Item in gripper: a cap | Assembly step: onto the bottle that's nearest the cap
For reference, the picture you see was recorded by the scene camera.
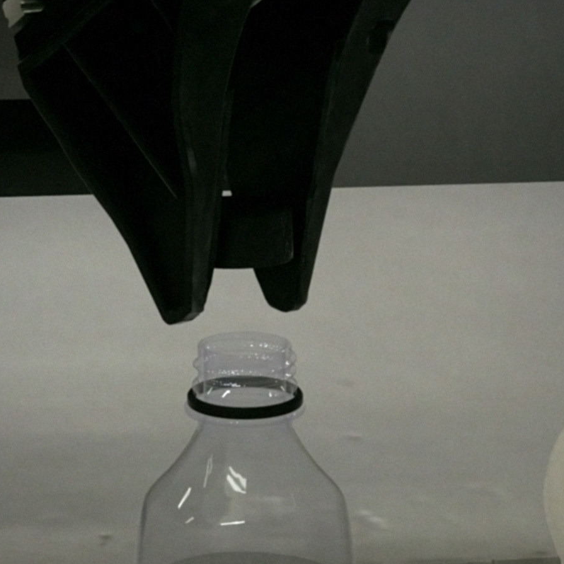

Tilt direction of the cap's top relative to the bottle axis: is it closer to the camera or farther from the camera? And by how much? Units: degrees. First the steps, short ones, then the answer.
Lower end at (236, 257)
10 mm back along its center line: (235, 219)
If it were straight, that would be at (236, 220)
The difference has a component of 0.3 px farther from the camera
At about 0.85 px/mm, that's 0.3 / 0.85 = 0.4 mm
Its top leans asin(0.4 / 10) = 2° that way, so its lower end points closer to the camera
=> 2° farther

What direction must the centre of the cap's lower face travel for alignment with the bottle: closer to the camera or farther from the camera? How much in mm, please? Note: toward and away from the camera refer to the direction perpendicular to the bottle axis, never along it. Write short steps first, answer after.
Lower end at (236, 257), bottle at (244, 343)
Gap along the axis ≈ 22.6 mm
Pushed straight on, it lands at (236, 340)
Its miss has a component of 3.4 px farther from the camera
Scale that way ≈ 1.03 px/mm
Offset = 3.4 / 1.03 = 3.3 mm
=> 3.3 mm closer

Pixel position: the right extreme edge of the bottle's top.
(291, 343)

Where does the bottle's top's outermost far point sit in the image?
(244, 331)

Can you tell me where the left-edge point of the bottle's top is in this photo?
(197, 344)

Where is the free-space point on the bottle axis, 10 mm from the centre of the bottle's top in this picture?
(244, 307)

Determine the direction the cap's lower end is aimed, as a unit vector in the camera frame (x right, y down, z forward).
[0.01, 0.98, 0.21]

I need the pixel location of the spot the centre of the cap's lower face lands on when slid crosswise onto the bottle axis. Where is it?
(244, 260)
